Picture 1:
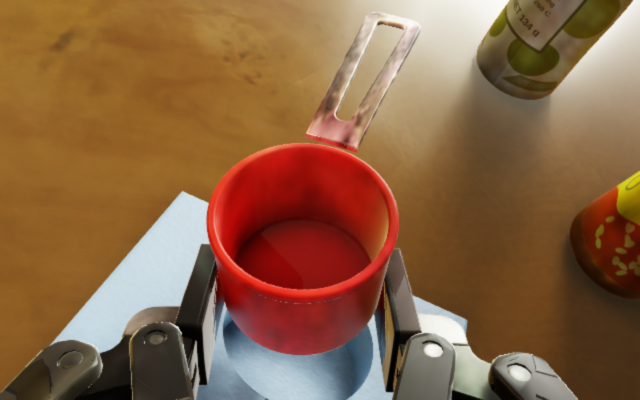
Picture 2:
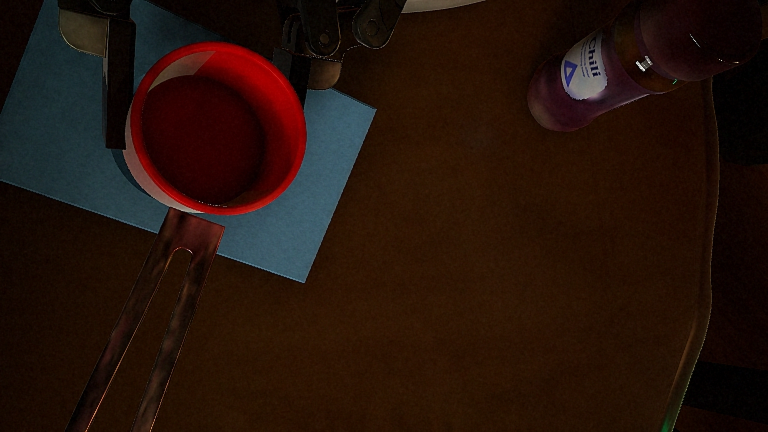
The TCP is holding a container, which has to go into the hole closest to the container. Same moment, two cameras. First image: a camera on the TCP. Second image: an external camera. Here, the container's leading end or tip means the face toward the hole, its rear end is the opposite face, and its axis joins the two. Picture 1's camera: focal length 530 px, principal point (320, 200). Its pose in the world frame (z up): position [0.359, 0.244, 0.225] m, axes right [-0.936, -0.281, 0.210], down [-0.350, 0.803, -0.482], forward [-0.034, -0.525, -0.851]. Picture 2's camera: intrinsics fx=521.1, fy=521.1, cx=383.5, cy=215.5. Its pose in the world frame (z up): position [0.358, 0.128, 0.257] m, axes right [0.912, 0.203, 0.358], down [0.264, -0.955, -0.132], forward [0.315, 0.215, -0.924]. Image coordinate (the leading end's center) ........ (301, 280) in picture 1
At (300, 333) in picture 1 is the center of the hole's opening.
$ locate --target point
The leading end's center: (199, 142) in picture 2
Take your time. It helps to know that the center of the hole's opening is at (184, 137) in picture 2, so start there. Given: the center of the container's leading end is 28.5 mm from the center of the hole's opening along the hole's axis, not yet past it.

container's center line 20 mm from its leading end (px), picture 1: (302, 245)
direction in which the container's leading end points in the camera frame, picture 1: [-0.04, 0.61, 0.79]
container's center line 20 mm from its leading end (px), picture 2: (213, 135)
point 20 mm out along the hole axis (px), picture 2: (180, 138)
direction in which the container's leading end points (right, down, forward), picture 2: [-0.52, -0.01, 0.86]
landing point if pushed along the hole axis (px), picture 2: (203, 140)
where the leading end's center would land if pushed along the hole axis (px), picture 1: (280, 329)
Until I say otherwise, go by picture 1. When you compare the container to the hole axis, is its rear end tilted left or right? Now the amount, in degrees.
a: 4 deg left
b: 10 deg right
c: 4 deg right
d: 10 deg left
d
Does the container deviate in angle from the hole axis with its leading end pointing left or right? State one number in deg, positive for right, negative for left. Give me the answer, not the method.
+10
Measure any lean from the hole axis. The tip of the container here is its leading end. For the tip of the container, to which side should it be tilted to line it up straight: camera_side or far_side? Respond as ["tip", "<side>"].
["tip", "camera_side"]
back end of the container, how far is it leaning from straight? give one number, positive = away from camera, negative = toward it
-14°
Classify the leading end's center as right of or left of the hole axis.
left
